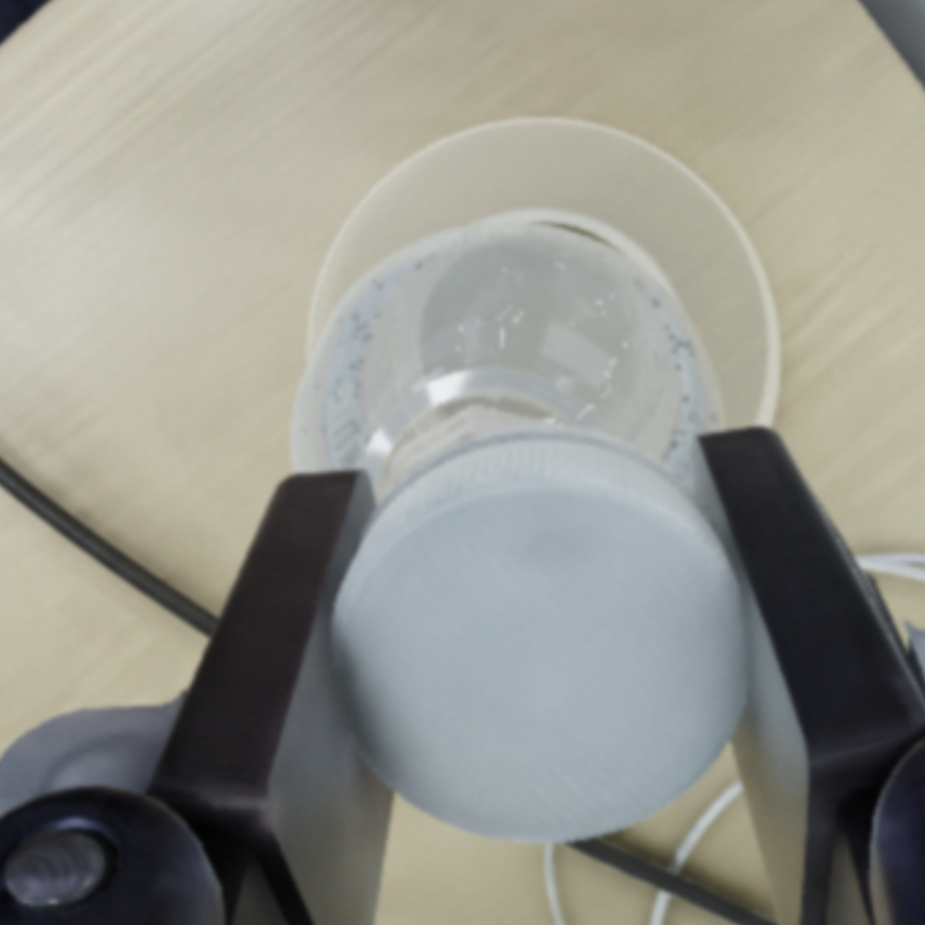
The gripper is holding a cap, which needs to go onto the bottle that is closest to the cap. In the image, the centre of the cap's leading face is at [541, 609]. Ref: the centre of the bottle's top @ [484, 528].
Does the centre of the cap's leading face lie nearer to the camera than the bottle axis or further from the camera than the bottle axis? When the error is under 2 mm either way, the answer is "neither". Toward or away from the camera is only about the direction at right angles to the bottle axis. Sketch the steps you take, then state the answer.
Leading end at [541, 609], bottle at [484, 528]
Gap along the axis ≈ 28.2 mm
Pushed straight on, it lands at [546, 508]
Its miss has a component of 28.1 px nearer to the camera
Scale that way ≈ 9.22 px/mm
Offset = 28.1 / 9.22 = 3.0 mm
So: Nearer
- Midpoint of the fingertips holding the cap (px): [541, 551]
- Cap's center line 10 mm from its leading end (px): [540, 664]
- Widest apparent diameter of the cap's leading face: 384 px
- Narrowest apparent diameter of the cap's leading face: 346 px
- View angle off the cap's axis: 21 deg
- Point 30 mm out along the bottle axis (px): [455, 643]
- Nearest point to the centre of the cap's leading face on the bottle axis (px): [457, 634]
